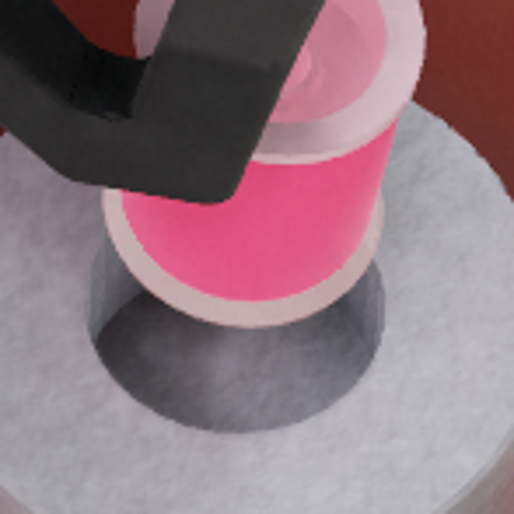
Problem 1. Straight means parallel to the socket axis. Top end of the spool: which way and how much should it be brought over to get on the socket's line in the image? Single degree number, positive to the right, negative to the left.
-5°

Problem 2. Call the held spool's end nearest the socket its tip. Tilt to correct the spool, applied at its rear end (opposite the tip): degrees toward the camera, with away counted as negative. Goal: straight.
-3°

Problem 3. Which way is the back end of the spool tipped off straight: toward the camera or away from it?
The back end is tipped toward the camera.

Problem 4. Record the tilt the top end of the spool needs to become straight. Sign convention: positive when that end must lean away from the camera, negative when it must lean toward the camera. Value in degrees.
3°

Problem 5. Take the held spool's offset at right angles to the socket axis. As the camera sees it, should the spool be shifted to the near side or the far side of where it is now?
the near side
